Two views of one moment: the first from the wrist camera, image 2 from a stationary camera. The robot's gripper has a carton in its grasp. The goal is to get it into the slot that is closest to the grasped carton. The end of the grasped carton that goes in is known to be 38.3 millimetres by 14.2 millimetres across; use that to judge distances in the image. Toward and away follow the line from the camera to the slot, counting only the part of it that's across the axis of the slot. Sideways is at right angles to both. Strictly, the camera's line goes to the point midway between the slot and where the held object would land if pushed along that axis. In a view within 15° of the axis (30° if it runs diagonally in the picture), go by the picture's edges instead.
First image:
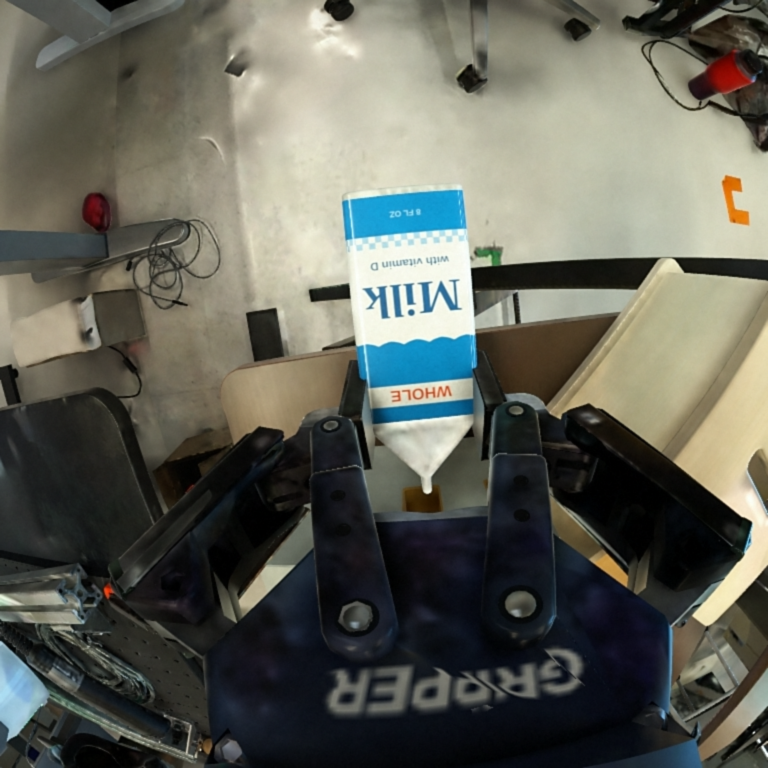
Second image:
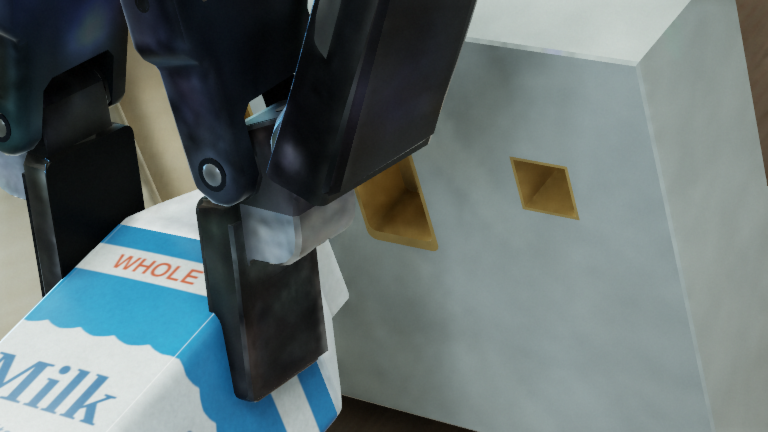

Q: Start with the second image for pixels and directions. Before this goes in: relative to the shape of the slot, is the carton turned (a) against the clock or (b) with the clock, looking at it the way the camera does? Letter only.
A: a
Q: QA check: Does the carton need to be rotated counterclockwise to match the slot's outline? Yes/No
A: No
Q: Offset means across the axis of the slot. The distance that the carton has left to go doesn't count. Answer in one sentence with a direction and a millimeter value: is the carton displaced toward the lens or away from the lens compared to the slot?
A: It is displaced 2.8 mm away from the lens.
